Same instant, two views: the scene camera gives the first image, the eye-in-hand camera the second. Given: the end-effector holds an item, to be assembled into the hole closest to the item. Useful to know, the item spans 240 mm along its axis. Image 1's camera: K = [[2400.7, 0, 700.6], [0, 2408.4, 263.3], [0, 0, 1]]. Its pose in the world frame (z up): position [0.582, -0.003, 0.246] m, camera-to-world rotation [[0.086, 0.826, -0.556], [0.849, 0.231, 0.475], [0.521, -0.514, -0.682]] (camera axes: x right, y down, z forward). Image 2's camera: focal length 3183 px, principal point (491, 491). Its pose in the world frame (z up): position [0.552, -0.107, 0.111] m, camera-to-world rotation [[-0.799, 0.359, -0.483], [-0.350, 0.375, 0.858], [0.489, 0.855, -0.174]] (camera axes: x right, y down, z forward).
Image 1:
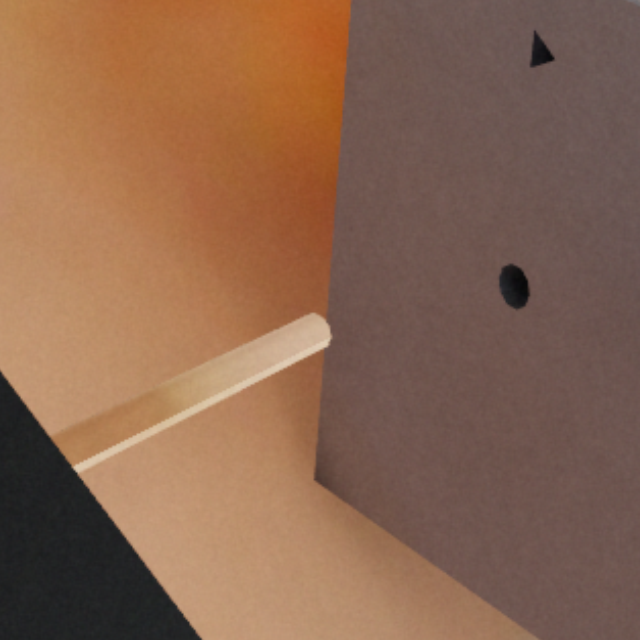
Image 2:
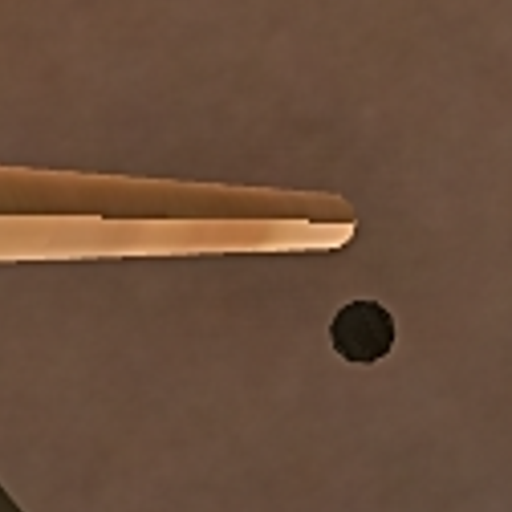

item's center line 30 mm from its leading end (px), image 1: (114, 429)
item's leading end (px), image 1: (316, 331)
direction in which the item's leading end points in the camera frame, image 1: [0.50, -0.29, 0.82]
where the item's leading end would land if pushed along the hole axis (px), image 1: (497, 282)
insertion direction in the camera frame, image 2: [0.08, 0.16, 0.98]
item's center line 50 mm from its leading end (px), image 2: (120, 215)
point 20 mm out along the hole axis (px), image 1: (370, 325)

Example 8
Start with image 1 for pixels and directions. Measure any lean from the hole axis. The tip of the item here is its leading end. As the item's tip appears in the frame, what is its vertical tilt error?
Tip tilted up

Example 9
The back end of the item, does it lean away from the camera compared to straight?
No
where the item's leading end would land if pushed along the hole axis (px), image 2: (369, 296)
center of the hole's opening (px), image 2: (362, 332)
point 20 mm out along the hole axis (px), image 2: (330, 275)
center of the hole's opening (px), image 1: (514, 286)

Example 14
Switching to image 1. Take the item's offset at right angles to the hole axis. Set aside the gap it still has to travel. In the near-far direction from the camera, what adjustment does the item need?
Move it nearer the camera.

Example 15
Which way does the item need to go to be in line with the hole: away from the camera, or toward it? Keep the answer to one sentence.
It needs to go toward the camera.
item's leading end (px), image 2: (329, 220)

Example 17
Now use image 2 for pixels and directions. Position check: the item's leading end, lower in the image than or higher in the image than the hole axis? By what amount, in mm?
higher, 2.9 mm

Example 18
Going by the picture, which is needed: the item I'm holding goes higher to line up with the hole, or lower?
lower
